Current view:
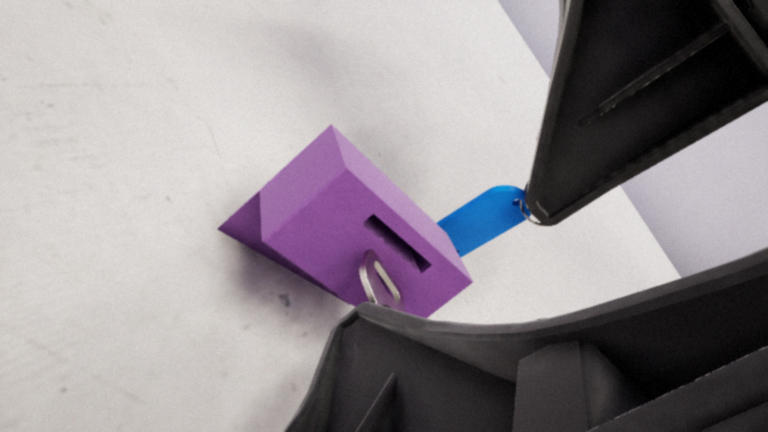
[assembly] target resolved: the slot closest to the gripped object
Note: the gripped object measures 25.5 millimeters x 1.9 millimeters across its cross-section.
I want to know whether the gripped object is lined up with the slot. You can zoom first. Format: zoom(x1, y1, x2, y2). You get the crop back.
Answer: zoom(280, 210, 430, 360)
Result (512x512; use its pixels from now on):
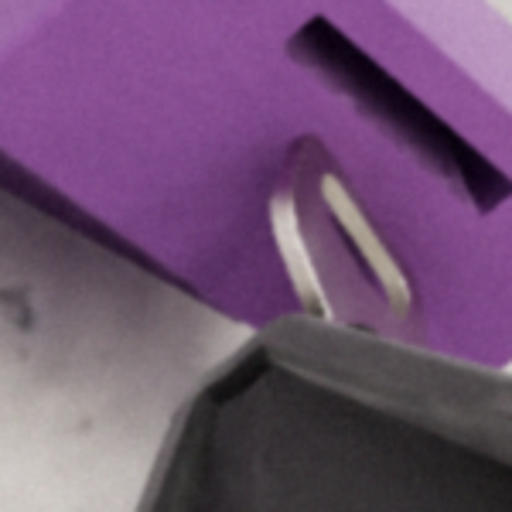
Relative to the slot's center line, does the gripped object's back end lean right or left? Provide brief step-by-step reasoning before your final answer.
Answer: Leading end at (358, 208)
10 mm back along its center line: (356, 285)
If it were straight, that would be at (384, 282)
The difference has a component of 27.0 px left
At about 11.96 px/mm, that's 27.0 / 11.96 = 2.3 mm
Its back end leans asin(2.3 / 10) = 13° that way, so its leading end points right
Answer: left
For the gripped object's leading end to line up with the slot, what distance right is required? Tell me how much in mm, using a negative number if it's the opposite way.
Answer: 6.4
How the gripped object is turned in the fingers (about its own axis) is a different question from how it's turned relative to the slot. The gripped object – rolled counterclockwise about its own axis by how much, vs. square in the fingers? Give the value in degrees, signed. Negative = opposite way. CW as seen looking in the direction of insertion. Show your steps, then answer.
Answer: Across its leading end, its midline runs from (349, 212) to (368, 205)
Square in the fingers, that would run from (351, 214) to (366, 203)
So it's rolled about 15° clockwise
Answer: -15
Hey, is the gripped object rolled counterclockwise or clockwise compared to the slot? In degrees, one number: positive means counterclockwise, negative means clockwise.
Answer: -12
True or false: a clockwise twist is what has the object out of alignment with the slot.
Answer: True
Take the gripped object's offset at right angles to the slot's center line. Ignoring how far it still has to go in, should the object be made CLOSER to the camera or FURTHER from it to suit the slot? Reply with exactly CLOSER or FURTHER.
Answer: CLOSER
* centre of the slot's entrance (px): (404, 120)
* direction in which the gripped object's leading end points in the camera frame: [0.02, -0.56, 0.83]
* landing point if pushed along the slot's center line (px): (355, 200)
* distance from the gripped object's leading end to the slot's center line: 9.1 mm
